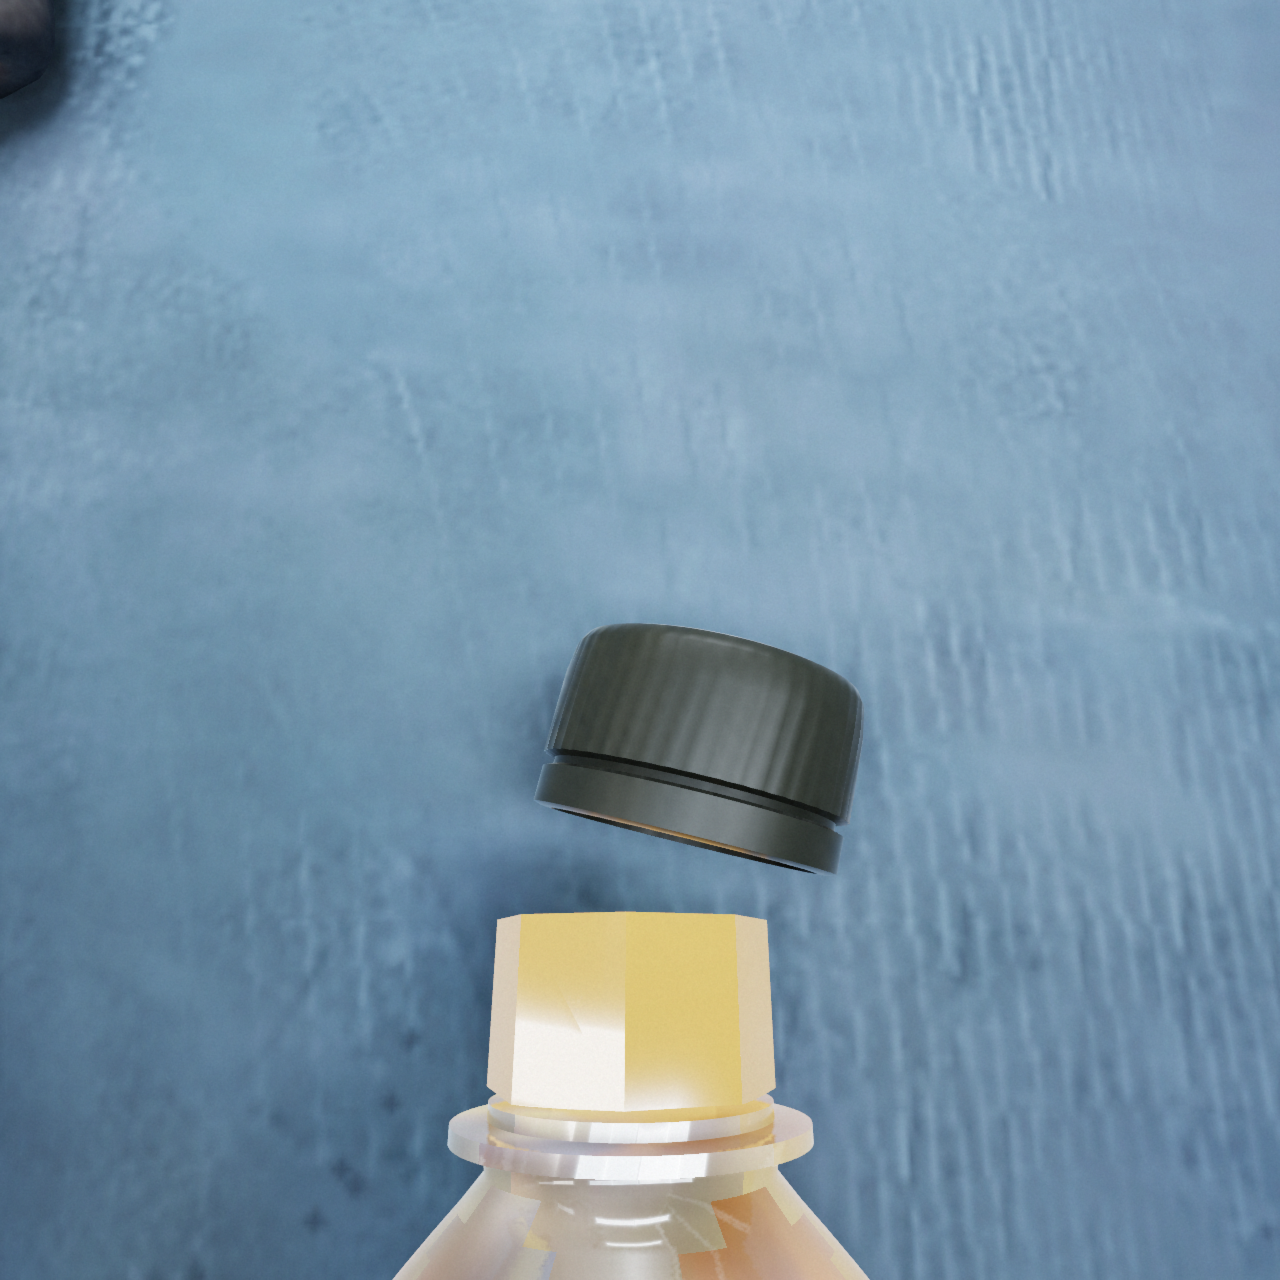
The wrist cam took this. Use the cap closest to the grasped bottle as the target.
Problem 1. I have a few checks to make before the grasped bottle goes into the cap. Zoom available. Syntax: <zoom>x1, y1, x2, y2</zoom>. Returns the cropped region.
<zoom>250, 550, 980, 1280</zoom>
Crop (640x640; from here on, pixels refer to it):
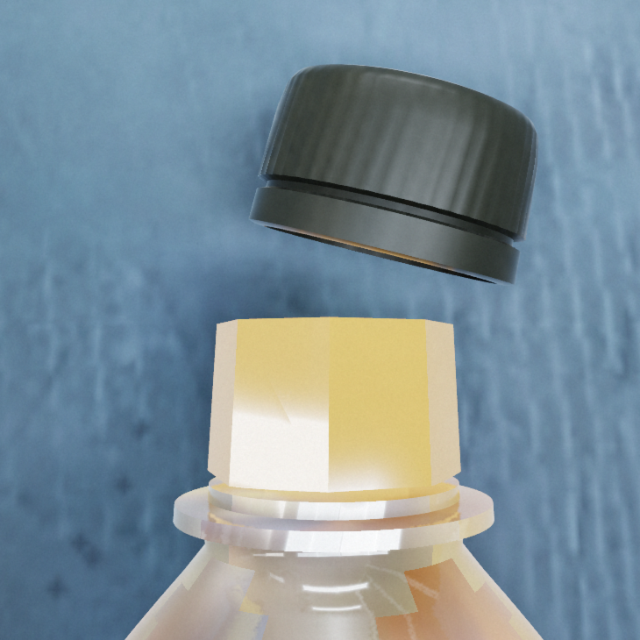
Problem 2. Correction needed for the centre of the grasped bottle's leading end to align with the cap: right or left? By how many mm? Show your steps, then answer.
Leading end at x=334, y=323, cap at x=378, y=254
Gap along the axis ≈ 7.8 mm
Pushed straight in, it lands at x=352, y=247
Its miss has a component of 27.3 px left
Scale that way ≈ 9.43 px/mm
Offset = 27.3 / 9.43 = 2.9 mm
Answer: 2.9 mm right
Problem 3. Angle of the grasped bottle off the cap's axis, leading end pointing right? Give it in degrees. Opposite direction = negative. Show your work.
Leading end at x=334, y=323
20 mm back along its center line: x=334, y=552
If it were straight, that would be at x=285, y=536
The difference has a component of 51.3 px right
At about 10.69 px/mm, that's 51.3 / 10.69 = 4.8 mm
Its rear end leans asin(4.8 / 20) = 14° that way, so its leading end points left
Answer: -14
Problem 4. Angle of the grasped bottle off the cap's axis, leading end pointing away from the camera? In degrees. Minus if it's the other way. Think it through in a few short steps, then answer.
If it were straight, the grasped bottle would be seen about 94° from end-on
It's seen about 87° from end-on
Its rear end leans 94 - 87 = 7° toward the camera, so its leading end points away from the camera
Answer: 7
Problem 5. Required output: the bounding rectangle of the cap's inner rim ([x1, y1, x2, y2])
[264, 225, 497, 283]
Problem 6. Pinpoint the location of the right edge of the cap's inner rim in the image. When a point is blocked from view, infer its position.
x=496, y=283
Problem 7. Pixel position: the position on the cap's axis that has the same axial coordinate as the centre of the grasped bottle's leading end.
x=361, y=328
